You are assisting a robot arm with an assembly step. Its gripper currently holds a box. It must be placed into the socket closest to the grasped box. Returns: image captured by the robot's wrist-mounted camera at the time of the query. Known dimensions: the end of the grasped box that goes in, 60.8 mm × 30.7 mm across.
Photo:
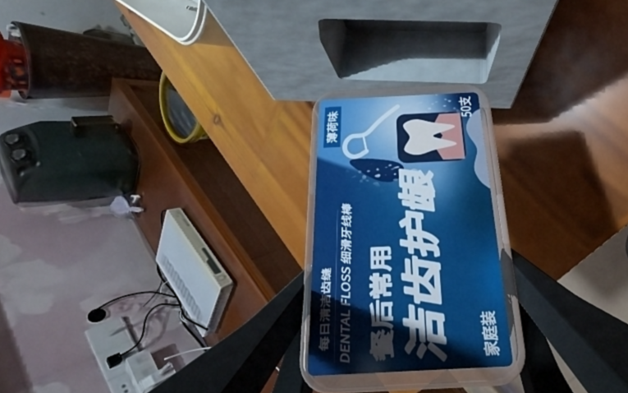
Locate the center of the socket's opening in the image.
[408, 54]
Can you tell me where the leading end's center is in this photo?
[400, 107]
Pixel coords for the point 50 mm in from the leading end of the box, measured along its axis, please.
[407, 241]
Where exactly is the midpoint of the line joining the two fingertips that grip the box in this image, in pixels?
[410, 270]
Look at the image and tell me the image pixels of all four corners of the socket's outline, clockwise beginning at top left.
[312, 18], [504, 22], [487, 83], [335, 78]
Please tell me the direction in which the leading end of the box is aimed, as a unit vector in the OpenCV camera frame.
[-0.06, -0.94, 0.34]
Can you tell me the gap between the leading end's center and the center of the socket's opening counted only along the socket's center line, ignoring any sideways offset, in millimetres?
18 mm
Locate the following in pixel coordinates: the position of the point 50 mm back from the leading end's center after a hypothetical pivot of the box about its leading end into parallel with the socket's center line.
[389, 241]
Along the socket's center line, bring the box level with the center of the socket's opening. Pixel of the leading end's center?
[404, 66]
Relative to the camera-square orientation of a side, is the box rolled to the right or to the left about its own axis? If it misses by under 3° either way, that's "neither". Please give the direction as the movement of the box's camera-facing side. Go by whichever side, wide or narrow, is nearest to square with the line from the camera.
neither
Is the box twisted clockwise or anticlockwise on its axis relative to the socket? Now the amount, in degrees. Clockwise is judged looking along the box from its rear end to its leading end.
Clockwise, 1.2°
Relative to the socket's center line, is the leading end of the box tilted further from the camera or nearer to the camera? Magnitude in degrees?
Further, 1.0°
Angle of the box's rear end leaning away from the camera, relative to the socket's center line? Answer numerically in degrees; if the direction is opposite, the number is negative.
-1.0
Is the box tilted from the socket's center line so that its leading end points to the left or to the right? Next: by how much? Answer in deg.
Left, 6.9°
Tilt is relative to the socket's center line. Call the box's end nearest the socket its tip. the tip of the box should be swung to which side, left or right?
right
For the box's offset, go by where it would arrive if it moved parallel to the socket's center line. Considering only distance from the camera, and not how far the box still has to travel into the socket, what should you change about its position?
Move it closer to the camera
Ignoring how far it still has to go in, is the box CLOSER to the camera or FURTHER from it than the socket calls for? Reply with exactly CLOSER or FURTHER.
FURTHER
